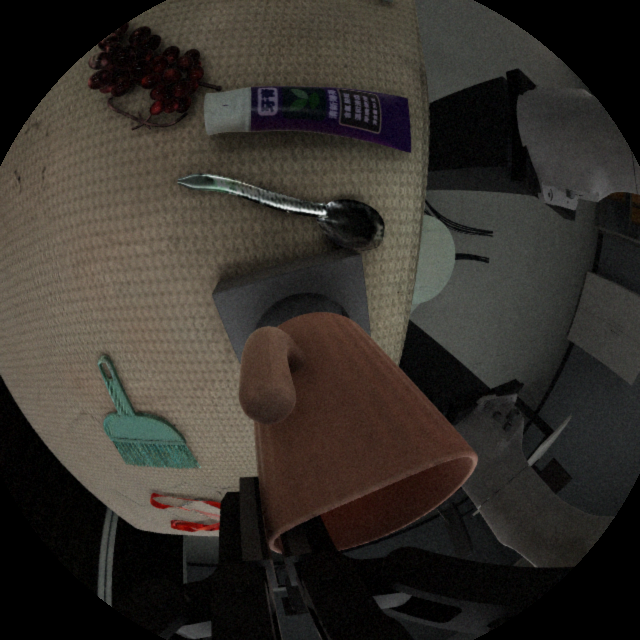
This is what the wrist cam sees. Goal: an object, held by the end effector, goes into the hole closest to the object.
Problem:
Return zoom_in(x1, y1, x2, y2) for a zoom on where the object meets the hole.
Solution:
zoom_in(150, 180, 520, 550)
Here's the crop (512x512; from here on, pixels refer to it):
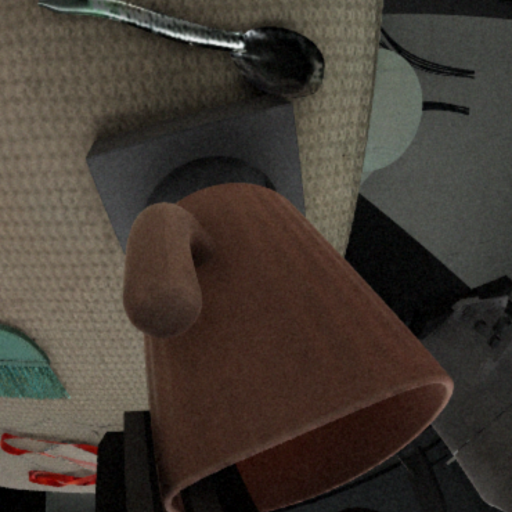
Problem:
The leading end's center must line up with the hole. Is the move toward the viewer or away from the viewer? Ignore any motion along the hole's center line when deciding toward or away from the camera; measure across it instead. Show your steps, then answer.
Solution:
Leading end at (226, 259), hole at (214, 223)
Gap along the axis ≈ 39.0 mm
Pushed straight in, it lands at (211, 216)
Its miss has a component of 7.4 px toward the viewer
Scale that way ≈ 1.58 px/mm
Offset = 7.4 / 1.58 = 4.7 mm
=> Away
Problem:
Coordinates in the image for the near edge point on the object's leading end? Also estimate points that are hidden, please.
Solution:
(200, 187)
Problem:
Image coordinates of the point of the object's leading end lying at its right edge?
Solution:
(303, 228)
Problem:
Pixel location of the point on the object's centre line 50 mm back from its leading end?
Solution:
(263, 345)
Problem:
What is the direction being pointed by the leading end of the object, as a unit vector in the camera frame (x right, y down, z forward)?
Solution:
[-0.26, -0.42, 0.87]
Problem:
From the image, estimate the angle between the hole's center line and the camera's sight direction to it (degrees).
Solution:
32°
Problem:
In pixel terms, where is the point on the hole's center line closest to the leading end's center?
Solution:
(230, 266)
